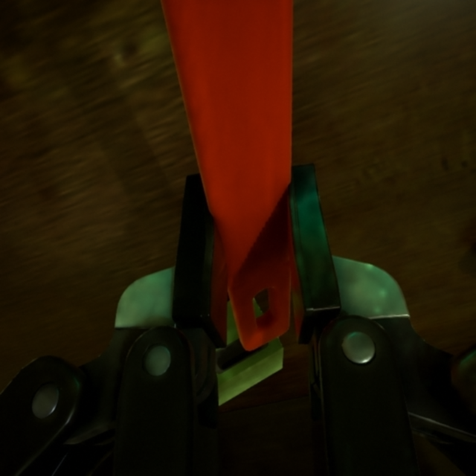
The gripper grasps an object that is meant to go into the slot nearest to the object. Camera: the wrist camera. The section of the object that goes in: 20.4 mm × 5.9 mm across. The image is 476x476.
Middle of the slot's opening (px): [239, 350]
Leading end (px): [265, 336]
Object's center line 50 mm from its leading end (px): [256, 265]
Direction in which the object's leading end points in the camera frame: [0.11, 0.63, 0.77]

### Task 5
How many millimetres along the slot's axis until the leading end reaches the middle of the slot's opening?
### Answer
Hard to tell when looking along the axis: about 8 to 25 mm. A look from the side would help.
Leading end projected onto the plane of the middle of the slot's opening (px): [266, 348]

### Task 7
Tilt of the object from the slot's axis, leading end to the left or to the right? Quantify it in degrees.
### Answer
Right, 1 degree

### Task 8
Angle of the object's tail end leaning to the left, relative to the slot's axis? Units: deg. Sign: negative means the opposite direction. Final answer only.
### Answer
+1

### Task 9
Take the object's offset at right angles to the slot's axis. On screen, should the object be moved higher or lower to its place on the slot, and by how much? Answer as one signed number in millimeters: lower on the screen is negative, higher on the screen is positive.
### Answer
-0.8 mm

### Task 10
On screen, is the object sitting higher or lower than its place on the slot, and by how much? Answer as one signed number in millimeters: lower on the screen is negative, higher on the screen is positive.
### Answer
+0.8 mm

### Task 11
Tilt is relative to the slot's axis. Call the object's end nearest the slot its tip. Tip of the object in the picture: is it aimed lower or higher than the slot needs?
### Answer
lower

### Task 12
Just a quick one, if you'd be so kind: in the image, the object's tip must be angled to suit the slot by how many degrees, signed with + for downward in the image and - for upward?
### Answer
-8°
